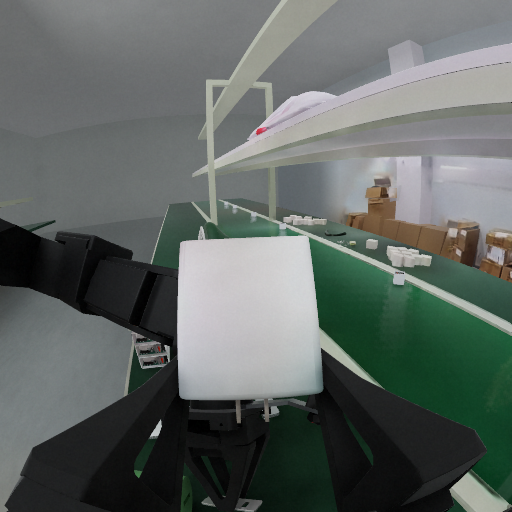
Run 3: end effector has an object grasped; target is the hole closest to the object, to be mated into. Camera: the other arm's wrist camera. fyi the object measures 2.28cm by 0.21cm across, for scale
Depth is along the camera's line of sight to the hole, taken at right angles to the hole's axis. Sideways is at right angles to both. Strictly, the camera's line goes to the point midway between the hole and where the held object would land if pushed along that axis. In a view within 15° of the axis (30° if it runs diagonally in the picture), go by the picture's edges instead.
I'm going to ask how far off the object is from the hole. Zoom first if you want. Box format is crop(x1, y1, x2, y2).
crop(150, 372, 290, 512)
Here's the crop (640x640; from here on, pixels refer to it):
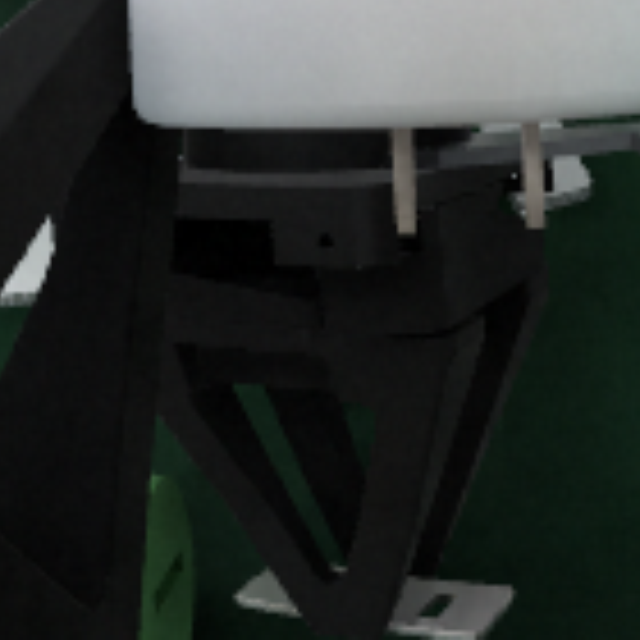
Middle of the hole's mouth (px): (168, 582)
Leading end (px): (258, 579)
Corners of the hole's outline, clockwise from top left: (180, 550), (182, 569), (155, 616), (153, 595)
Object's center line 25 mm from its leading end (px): (372, 599)
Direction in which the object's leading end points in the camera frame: [-0.95, 0.17, 0.25]
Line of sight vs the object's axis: 64°
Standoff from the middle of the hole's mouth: 18 mm
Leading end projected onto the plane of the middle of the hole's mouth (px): (173, 574)
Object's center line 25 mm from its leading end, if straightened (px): (381, 580)
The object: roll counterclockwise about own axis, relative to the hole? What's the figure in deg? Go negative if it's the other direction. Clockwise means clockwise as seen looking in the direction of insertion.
1
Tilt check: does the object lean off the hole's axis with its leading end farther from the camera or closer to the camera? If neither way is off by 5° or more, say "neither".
Farther
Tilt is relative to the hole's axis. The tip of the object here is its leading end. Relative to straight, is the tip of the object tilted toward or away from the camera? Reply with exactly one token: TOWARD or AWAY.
AWAY
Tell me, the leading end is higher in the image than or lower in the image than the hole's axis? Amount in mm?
2 mm higher
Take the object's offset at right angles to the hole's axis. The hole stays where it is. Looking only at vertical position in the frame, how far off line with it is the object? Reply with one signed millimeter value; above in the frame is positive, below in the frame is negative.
+2 mm
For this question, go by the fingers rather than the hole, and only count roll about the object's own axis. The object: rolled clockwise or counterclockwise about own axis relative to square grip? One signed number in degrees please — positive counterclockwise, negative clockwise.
1
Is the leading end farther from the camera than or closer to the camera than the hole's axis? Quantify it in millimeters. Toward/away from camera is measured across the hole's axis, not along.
Unclear from this view: probably between 9 mm closer and 8 mm farther. I'd look again from closer, or from another side.
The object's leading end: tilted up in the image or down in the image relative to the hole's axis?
Up
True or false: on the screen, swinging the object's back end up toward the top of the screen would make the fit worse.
False
